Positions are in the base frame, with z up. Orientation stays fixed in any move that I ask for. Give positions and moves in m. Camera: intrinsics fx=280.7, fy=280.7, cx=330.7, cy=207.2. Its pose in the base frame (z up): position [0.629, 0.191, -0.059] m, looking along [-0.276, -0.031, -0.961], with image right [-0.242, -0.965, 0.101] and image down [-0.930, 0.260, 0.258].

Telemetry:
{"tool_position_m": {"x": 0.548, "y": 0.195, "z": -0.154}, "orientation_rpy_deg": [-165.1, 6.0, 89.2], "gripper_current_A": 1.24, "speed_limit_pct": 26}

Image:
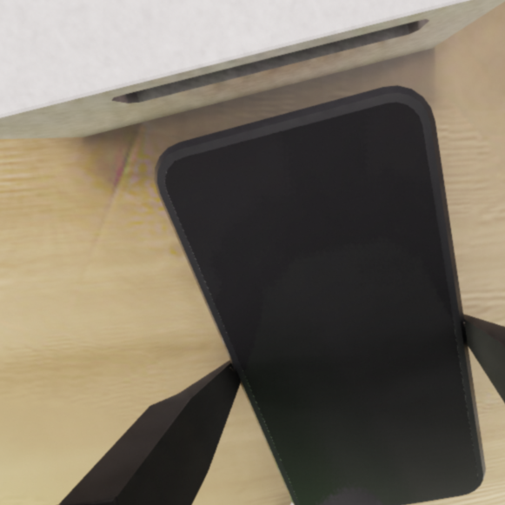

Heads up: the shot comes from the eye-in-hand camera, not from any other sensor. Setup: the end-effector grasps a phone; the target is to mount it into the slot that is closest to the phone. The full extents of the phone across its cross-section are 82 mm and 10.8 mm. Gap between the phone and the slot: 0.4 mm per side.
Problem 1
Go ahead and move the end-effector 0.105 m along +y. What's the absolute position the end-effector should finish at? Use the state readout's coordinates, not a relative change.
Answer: {"x": 0.548, "y": 0.300, "z": -0.154}

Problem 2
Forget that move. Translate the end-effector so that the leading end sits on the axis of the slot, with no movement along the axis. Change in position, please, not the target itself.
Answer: {"x": 0.000, "y": -0.002, "z": 0.002}
